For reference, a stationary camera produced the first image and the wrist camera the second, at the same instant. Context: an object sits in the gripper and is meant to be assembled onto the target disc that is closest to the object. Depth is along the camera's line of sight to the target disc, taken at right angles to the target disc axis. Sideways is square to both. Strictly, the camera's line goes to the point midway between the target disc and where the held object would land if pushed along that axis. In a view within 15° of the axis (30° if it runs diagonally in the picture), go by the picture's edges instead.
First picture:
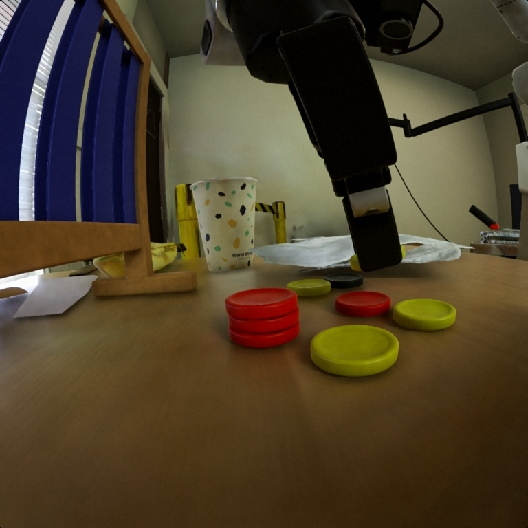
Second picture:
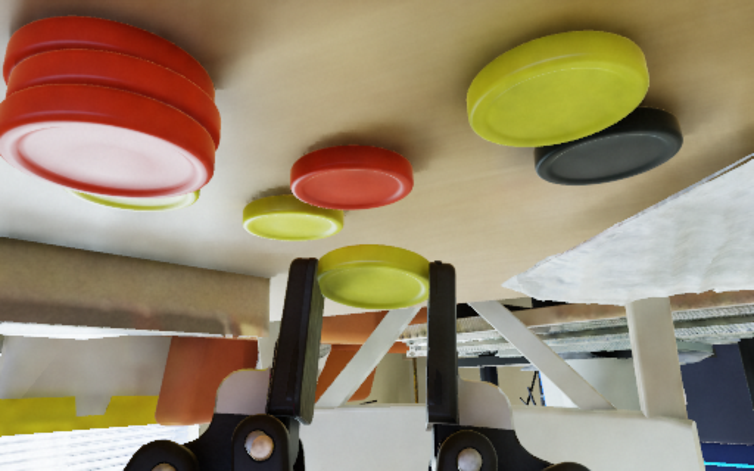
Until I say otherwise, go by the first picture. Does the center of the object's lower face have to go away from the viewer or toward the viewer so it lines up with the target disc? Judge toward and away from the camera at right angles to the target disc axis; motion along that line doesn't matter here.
toward
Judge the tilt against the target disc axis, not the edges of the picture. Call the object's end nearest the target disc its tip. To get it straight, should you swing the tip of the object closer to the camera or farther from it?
closer
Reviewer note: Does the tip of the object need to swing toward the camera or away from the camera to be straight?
The tip needs to swing 6° toward the camera.
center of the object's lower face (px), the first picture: (378, 261)
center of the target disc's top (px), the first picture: (362, 297)
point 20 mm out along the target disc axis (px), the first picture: (362, 261)
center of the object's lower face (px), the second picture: (375, 270)
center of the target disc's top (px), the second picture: (352, 191)
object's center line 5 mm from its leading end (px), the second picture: (374, 287)
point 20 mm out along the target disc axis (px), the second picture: (354, 266)
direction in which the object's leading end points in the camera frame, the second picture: [0.04, -0.88, 0.47]
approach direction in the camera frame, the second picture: [-0.04, -0.96, 0.28]
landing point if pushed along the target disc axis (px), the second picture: (372, 202)
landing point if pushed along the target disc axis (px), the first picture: (378, 295)
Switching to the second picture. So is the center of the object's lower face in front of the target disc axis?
no
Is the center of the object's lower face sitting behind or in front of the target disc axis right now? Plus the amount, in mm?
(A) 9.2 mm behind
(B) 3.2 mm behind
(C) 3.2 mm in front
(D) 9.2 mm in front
A
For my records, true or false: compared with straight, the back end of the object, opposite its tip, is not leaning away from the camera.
True
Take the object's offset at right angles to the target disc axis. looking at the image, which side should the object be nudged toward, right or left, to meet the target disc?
left
